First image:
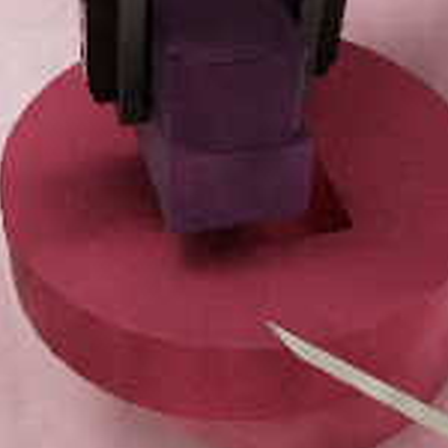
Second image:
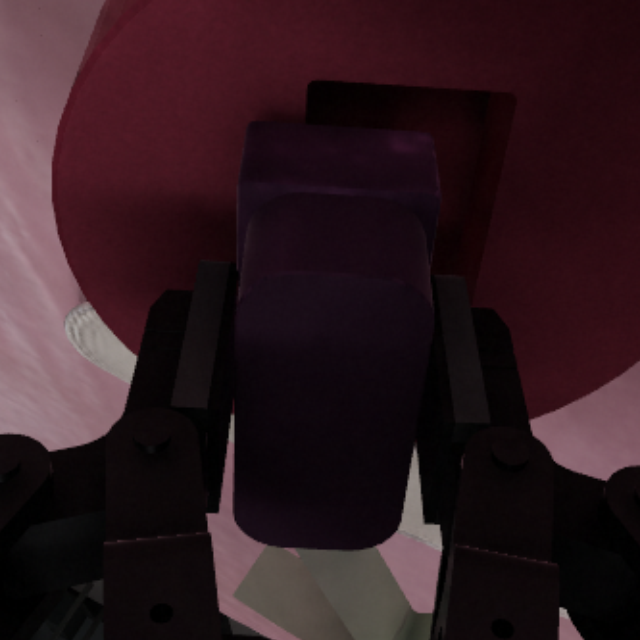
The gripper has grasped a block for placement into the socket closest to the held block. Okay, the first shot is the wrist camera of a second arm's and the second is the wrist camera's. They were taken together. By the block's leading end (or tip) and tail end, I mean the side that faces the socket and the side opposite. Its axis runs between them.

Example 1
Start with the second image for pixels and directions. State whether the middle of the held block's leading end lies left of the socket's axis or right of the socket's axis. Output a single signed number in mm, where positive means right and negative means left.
-12
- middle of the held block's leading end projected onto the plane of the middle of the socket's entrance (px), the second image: (329, 252)
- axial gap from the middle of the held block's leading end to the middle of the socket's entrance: 7 mm
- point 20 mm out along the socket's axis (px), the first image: (253, 87)
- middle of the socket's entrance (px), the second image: (392, 238)

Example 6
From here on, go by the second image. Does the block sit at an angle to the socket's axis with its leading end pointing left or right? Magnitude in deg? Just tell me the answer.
left, 1 deg
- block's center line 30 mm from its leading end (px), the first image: (212, 35)
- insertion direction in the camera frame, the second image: [0.01, -0.70, 0.71]

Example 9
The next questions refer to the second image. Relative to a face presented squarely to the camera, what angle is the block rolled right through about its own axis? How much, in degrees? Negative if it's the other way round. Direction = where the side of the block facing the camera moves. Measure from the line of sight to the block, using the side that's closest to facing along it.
3

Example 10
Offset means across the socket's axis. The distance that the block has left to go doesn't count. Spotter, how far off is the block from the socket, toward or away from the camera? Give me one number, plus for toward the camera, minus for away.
-3 mm

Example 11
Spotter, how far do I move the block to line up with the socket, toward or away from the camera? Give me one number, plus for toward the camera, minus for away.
+3 mm
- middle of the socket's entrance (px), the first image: (246, 151)
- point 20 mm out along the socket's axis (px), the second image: (395, 314)
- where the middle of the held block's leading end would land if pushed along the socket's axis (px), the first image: (206, 168)
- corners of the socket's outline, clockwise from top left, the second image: (307, 79), (518, 93), (459, 362), (293, 353)
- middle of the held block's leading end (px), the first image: (207, 146)
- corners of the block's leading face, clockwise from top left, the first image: (123, 93), (237, 77), (309, 212), (171, 236)
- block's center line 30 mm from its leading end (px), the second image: (326, 388)

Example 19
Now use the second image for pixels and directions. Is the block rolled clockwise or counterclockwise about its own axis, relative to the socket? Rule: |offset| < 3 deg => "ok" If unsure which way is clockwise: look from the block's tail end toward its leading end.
ok

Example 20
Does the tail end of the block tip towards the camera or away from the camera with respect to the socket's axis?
towards
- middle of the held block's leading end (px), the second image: (328, 277)

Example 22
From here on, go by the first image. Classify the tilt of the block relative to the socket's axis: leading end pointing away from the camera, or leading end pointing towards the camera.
towards

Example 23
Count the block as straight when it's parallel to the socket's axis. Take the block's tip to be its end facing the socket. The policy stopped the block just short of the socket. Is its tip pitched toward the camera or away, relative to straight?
Its tip is pitched toward the camera.
